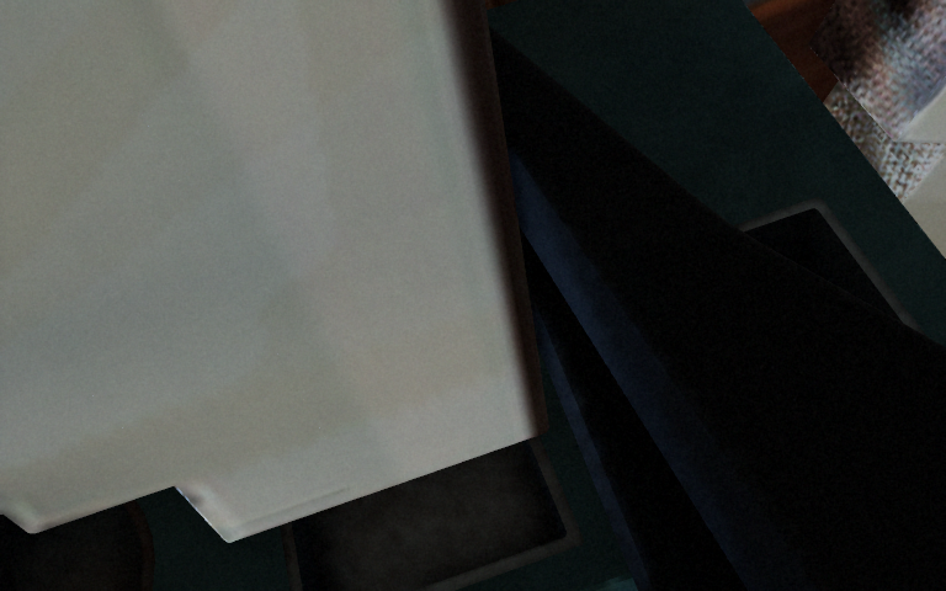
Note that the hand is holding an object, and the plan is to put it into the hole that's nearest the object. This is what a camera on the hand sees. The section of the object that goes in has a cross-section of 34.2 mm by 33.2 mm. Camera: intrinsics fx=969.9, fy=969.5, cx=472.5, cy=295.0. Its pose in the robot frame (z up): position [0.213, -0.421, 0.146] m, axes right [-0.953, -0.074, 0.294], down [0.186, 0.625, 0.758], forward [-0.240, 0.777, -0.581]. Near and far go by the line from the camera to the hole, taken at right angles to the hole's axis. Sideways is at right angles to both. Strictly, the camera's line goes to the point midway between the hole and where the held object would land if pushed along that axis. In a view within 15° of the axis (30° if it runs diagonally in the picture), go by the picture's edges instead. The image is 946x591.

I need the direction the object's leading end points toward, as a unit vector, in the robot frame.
[-0.22, 0.98, 0.00]
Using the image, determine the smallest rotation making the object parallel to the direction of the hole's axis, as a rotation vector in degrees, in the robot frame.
[0, 0, 0]
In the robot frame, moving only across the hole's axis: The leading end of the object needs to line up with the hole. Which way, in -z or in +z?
-z
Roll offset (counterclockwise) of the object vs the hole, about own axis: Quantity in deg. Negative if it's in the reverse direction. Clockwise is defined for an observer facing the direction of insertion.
0
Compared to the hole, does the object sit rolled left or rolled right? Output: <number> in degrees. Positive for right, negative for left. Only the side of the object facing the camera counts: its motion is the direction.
0
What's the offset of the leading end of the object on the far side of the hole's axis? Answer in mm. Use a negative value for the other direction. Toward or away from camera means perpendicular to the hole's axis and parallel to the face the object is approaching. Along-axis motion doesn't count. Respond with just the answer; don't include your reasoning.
-1.9
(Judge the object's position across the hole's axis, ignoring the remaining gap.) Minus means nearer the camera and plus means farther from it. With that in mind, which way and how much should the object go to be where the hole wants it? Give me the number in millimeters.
+1.9 mm
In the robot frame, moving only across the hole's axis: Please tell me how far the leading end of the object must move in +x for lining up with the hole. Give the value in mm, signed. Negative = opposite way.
+0.1
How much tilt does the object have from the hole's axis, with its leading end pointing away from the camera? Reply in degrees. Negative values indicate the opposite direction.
0
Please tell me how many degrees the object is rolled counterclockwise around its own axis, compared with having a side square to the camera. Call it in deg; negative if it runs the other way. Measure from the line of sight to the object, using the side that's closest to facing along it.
-8
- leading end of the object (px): (354, 355)
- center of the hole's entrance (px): (404, 461)
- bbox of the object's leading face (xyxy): [189, 198, 551, 548]
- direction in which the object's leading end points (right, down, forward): [0.14, 0.57, 0.81]
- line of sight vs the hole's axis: 28°
